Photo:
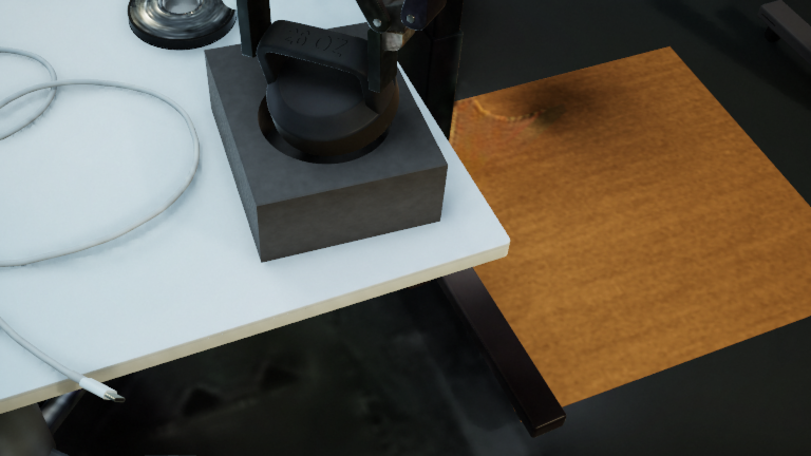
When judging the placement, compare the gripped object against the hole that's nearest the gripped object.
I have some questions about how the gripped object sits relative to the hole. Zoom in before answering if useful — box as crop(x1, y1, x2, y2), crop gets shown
crop(230, 0, 490, 260)
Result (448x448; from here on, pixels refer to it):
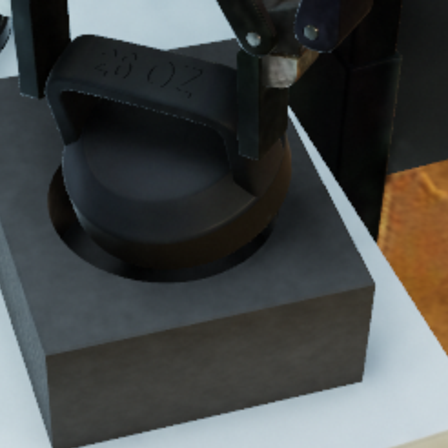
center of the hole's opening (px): x=164, y=199
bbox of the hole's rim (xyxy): [47, 122, 279, 283]
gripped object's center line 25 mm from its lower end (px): x=166, y=131
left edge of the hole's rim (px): x=47, y=197
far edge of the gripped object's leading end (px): x=178, y=90
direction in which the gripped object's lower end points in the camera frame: [0.14, 0.49, 0.86]
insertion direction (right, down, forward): [-0.06, 0.64, 0.77]
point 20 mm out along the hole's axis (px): x=164, y=155
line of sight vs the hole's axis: 46.4°
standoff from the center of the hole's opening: 10.2 mm
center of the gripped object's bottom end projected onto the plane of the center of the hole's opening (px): x=181, y=198
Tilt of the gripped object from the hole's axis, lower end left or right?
right
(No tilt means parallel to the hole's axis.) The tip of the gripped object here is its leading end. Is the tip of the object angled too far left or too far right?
Too far right
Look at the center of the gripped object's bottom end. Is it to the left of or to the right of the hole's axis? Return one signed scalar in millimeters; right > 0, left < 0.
6.0
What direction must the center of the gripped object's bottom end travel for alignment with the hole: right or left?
left
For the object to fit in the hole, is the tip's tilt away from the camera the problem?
Yes
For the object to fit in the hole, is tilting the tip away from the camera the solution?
No
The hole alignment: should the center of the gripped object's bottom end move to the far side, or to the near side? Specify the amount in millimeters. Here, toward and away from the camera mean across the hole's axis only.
0.3 mm to the near side
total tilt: 15.7°
